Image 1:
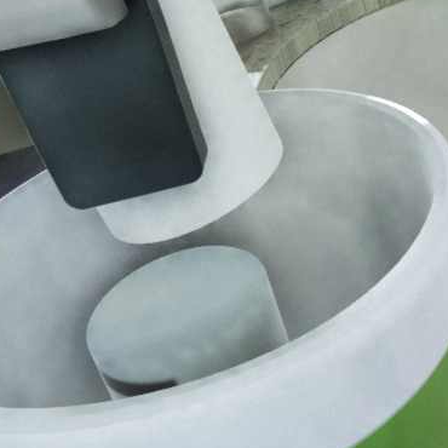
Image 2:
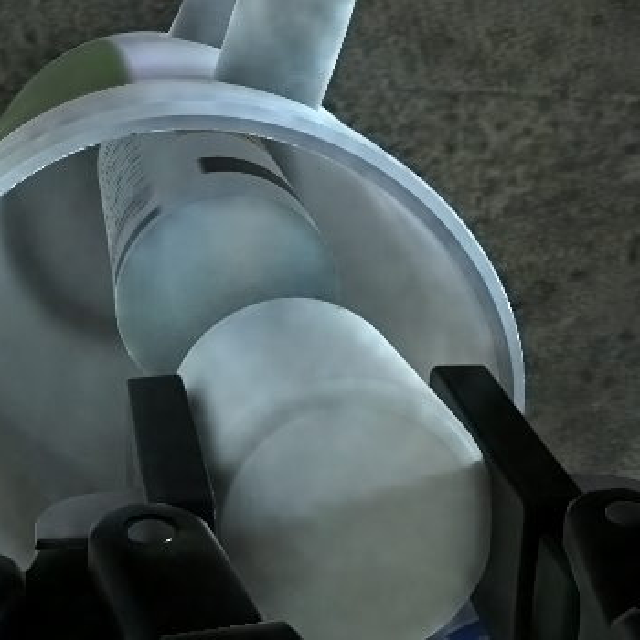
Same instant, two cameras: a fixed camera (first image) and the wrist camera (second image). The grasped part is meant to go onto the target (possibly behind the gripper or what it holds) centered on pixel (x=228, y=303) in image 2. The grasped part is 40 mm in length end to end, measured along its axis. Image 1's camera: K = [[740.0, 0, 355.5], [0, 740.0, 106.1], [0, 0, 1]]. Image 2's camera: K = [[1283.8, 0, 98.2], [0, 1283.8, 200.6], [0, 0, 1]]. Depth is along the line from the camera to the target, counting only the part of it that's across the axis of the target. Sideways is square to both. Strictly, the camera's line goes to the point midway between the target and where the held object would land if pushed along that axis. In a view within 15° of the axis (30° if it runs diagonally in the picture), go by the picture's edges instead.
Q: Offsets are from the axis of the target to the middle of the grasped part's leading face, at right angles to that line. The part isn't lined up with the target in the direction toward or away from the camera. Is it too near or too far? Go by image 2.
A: Too far
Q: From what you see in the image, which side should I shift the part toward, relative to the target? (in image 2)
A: The left
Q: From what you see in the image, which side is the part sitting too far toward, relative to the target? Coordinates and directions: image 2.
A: The right
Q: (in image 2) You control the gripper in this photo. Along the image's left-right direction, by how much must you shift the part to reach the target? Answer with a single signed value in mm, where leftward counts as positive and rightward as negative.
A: +2.6 mm
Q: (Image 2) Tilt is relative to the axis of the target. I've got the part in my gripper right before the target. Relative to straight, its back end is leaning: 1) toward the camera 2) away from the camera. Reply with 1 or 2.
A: 1
